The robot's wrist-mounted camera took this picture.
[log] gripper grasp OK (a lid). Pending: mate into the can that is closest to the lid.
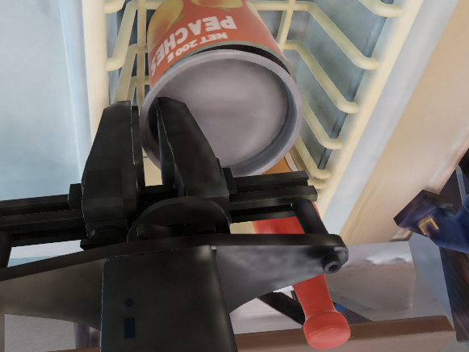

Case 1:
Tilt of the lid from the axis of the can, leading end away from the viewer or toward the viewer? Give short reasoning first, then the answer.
If it were straight, the lid would be seen about 44° from end-on
It's seen about 38° from end-on
Its back end leans 44 - 38 = 6° toward the viewer, so its leading end points away from the viewer
Answer: away

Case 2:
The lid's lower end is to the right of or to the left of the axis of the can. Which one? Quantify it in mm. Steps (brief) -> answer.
Leading end at (217, 112), can at (224, 102)
Gap along the axis ≈ 7.7 mm
Pushed straight in, it lands at (214, 100)
Its miss has a component of 9.0 px to the left
Scale that way ≈ 2.34 px/mm
Offset = 9.0 / 2.34 = 3.8 mm
Answer: 3.8 mm left

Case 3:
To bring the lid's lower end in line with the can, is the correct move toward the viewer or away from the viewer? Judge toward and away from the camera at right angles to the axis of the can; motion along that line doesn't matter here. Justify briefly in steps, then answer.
Leading end at (217, 112), can at (224, 102)
Gap along the axis ≈ 7.7 mm
Pushed straight in, it lands at (214, 100)
Its miss has a component of 4.8 px toward the viewer
Scale that way ≈ 1.73 px/mm
Offset = 4.8 / 1.73 = 2.8 mm
Answer: away

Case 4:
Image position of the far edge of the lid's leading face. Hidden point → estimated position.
(233, 163)

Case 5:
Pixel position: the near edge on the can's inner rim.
(208, 47)

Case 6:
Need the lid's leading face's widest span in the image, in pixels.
144

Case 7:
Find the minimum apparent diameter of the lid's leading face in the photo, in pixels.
115

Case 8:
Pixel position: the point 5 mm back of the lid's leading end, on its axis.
(220, 120)

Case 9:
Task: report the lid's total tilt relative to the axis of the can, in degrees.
7
